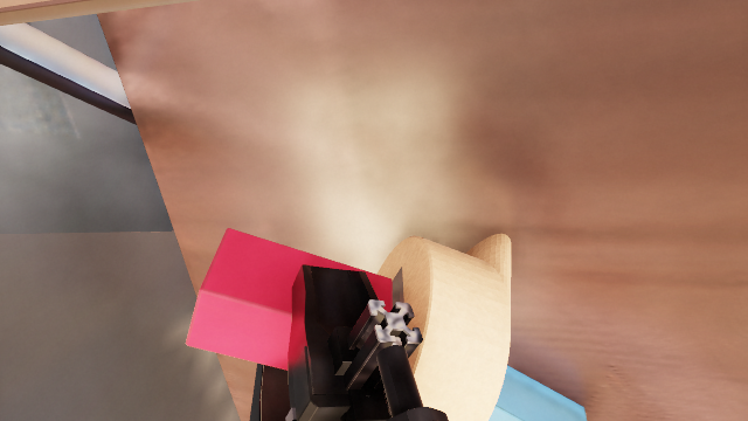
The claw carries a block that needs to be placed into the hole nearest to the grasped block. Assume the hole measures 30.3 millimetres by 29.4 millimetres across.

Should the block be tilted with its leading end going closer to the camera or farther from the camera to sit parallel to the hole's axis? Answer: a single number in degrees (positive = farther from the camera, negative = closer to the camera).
-0.2
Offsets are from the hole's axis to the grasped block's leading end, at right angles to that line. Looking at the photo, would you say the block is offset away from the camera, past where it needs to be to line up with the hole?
No
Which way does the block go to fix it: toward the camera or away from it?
Away from the camera, 7.7 mm.
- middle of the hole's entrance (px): [382, 330]
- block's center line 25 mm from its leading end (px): [309, 314]
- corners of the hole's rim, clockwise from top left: [398, 276], [401, 338], [364, 387], [367, 324]
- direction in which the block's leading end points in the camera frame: [0.92, 0.32, 0.23]
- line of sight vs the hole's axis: 71.3 degrees
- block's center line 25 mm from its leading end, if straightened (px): [310, 312]
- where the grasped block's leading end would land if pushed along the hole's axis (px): [387, 336]
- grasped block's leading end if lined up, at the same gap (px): [371, 327]
